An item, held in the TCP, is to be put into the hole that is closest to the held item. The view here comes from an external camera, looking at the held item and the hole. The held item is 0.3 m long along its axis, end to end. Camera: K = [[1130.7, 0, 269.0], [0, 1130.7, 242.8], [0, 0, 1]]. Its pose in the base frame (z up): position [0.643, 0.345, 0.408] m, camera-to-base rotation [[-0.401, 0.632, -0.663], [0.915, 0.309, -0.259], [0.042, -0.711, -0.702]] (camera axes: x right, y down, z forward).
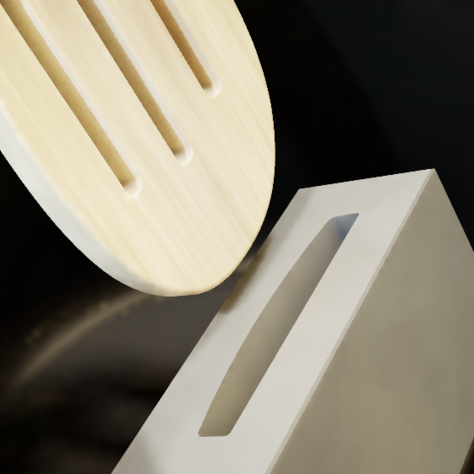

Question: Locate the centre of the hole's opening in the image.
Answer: (279, 315)
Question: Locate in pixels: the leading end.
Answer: (235, 256)
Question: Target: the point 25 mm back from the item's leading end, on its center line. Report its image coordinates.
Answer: (168, 141)
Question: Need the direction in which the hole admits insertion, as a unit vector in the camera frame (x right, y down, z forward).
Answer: [0.44, 0.77, 0.46]
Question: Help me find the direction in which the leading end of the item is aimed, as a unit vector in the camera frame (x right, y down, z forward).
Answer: [0.43, 0.77, 0.47]
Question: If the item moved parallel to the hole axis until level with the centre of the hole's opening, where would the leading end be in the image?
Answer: (252, 284)
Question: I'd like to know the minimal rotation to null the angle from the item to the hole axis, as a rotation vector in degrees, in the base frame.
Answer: [0, 0, 0]
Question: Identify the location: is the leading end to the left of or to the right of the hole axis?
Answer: Left
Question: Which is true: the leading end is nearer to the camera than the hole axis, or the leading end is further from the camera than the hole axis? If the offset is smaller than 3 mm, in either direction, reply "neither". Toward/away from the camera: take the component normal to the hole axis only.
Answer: Further
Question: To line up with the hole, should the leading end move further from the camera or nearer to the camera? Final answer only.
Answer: Nearer
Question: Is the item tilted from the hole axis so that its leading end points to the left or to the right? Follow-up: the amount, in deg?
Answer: 0 degrees
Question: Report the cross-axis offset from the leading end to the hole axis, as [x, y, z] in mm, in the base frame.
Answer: [9.2, 8.8, 5.4]
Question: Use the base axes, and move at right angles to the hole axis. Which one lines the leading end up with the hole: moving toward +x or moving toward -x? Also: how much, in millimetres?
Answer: 9.2 mm +x
